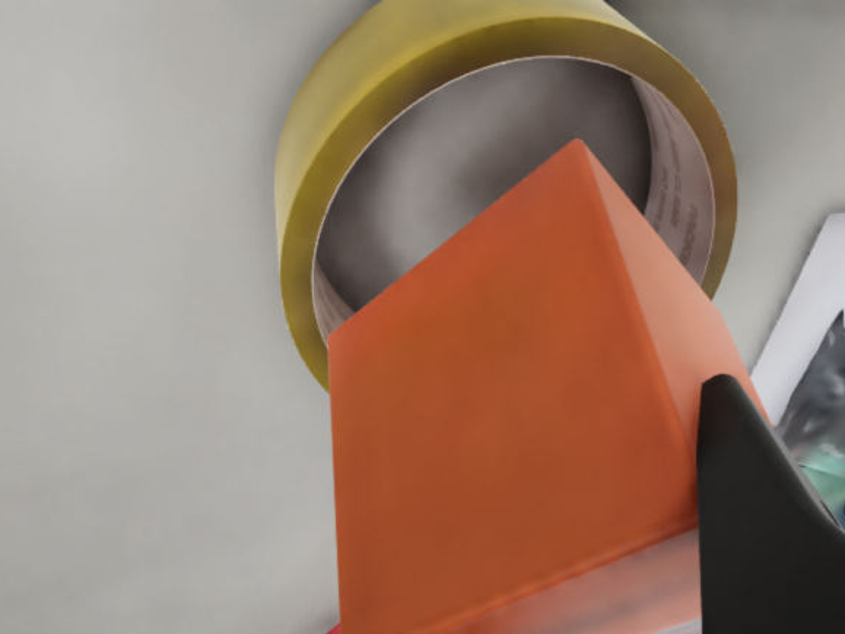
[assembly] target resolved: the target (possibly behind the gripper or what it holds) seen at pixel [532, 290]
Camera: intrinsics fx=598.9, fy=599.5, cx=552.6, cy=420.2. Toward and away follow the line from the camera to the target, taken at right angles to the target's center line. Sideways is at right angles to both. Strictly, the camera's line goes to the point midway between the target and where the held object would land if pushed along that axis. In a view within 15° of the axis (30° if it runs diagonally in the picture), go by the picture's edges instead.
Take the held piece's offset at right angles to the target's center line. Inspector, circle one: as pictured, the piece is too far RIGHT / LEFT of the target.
Left

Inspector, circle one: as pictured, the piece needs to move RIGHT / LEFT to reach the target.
Right

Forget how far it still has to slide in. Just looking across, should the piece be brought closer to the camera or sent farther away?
farther away

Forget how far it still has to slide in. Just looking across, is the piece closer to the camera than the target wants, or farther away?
closer

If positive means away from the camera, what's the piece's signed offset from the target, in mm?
-3.5 mm

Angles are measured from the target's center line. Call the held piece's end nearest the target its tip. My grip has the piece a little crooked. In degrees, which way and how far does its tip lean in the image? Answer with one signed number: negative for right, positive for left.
-9.0°

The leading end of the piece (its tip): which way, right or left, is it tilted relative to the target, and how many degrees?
Right, 9.0°

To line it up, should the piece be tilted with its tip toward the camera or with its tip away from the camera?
Tilt it 11.7° with its tip away from the camera.

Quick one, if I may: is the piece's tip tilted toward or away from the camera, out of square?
Toward
